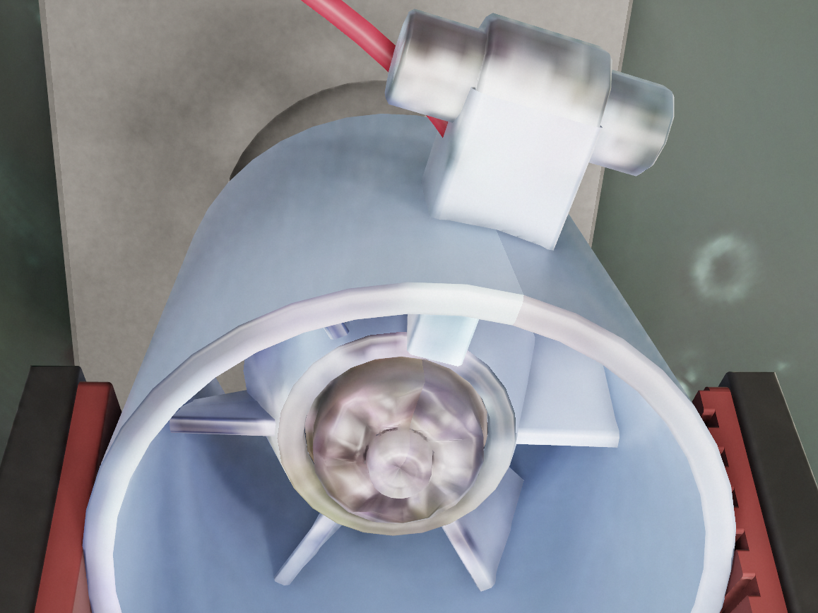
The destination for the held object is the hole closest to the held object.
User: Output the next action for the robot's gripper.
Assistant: Shift the held object 10.9 mm to the far side. Then push it straight in.
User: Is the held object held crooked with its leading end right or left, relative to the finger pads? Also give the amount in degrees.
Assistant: Left, 0.3 degrees
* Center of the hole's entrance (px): [378, 239]
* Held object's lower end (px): [385, 315]
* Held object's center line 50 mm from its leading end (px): [407, 546]
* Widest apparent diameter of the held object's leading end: 408 px
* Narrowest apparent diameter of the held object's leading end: 368 px
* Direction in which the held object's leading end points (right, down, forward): [-0.03, -0.45, 0.89]
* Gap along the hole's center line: 54.7 mm
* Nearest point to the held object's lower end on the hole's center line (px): [391, 383]
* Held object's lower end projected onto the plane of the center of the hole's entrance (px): [373, 185]
